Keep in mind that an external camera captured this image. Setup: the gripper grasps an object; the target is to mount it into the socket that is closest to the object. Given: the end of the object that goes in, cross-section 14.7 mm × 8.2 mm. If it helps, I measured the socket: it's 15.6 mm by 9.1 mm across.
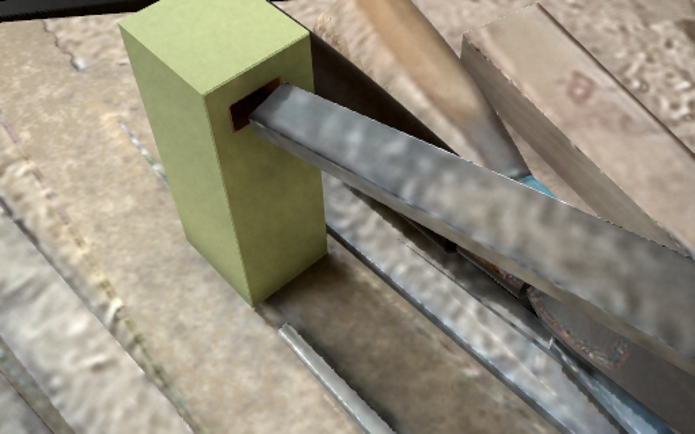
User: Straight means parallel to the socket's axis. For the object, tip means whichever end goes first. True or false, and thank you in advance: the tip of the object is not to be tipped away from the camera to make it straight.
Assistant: False

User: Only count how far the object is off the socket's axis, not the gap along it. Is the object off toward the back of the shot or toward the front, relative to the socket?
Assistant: Toward the back

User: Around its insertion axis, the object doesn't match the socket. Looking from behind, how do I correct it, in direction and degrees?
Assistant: Clockwise by 12.1°

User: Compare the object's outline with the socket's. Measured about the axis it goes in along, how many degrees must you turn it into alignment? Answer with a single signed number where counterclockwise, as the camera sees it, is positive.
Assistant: -12.1 degrees

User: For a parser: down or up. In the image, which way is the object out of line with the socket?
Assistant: up

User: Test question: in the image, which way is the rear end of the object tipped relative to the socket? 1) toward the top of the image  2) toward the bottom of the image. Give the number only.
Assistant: 1

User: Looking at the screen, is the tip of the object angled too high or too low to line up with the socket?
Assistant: Too low
